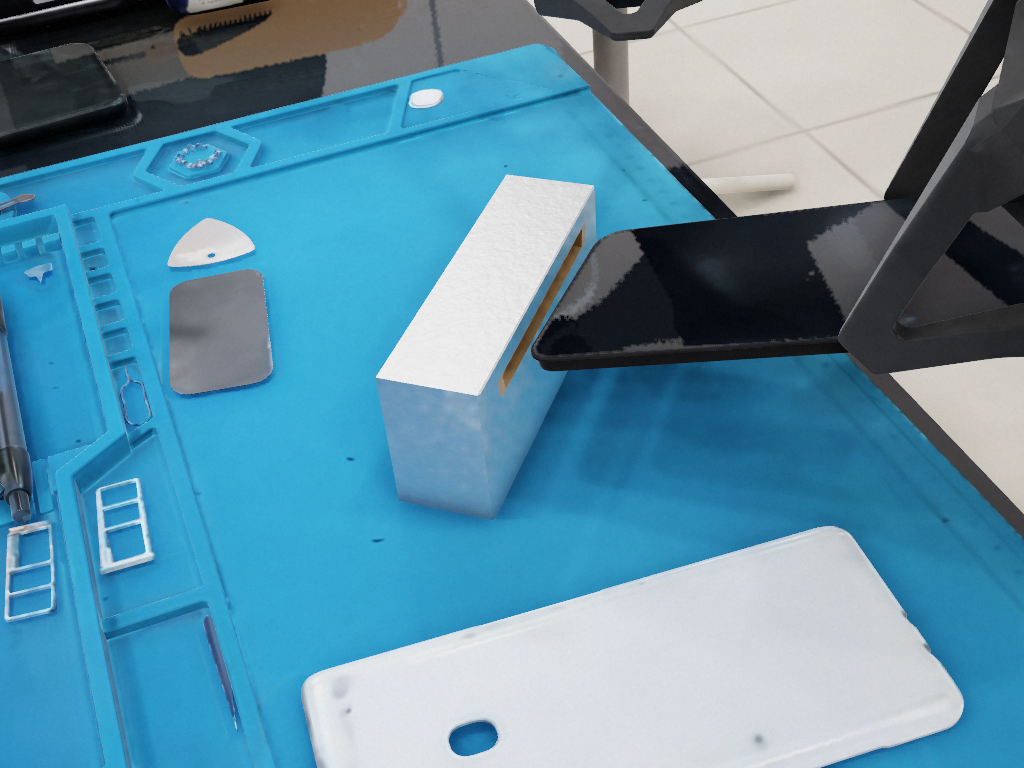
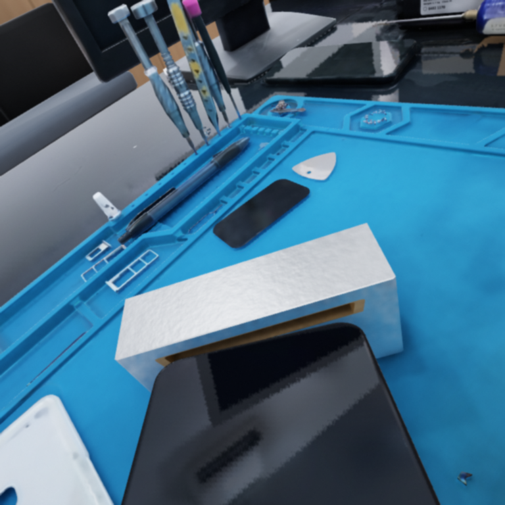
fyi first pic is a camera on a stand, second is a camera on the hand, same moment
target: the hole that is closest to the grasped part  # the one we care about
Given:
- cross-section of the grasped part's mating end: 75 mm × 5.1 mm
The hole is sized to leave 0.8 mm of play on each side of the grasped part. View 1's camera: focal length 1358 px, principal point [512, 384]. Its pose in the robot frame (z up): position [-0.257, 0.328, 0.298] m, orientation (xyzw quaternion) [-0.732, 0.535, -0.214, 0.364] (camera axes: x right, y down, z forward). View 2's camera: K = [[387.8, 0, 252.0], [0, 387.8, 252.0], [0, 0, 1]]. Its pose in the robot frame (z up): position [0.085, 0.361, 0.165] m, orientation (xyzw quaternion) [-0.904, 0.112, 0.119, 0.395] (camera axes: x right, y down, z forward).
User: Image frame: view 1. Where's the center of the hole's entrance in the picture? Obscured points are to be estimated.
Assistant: [545, 305]
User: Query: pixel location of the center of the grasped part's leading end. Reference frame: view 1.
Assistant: [565, 298]
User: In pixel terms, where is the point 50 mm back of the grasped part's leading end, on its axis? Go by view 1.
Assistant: [720, 285]
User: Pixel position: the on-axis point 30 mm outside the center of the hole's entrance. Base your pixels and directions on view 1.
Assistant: [638, 319]
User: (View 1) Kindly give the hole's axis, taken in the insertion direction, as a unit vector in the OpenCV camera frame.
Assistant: [-0.94, -0.16, 0.30]
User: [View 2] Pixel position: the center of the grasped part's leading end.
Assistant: [258, 344]
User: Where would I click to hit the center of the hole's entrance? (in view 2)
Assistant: [258, 335]
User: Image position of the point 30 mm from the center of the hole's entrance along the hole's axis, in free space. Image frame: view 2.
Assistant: [269, 410]
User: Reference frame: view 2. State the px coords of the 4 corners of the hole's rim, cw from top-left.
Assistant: [165, 356], [354, 301], [356, 312], [173, 365]
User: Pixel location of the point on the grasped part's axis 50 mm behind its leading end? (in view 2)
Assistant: [264, 477]
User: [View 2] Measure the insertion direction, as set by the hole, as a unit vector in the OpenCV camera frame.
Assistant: [-0.11, -0.66, 0.74]
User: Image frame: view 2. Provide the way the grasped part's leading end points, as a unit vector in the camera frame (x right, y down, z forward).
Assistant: [-0.02, -0.46, 0.89]
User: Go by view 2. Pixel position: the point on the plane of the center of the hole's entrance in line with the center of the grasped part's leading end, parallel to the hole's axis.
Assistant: [256, 329]
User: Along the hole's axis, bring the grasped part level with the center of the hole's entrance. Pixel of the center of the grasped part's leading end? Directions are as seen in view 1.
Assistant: [545, 295]
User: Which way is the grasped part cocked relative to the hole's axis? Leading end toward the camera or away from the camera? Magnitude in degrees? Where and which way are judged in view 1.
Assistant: Away, 10.2°
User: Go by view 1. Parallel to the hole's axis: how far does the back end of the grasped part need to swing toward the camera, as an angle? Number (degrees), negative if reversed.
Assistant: -10.2
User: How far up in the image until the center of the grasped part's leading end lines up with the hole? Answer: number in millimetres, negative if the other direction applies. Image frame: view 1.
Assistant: -3.2
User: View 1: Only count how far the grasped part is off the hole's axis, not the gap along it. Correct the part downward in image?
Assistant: Yes
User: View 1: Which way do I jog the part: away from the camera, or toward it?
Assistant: away
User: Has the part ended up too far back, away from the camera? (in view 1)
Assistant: No
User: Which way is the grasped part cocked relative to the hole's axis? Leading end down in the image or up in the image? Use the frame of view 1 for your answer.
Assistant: Down
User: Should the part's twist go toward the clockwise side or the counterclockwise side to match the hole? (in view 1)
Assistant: counterclockwise
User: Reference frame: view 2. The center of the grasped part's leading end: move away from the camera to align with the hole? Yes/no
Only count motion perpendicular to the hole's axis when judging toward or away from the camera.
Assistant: Yes
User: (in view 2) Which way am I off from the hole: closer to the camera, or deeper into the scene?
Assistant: Closer to the camera.
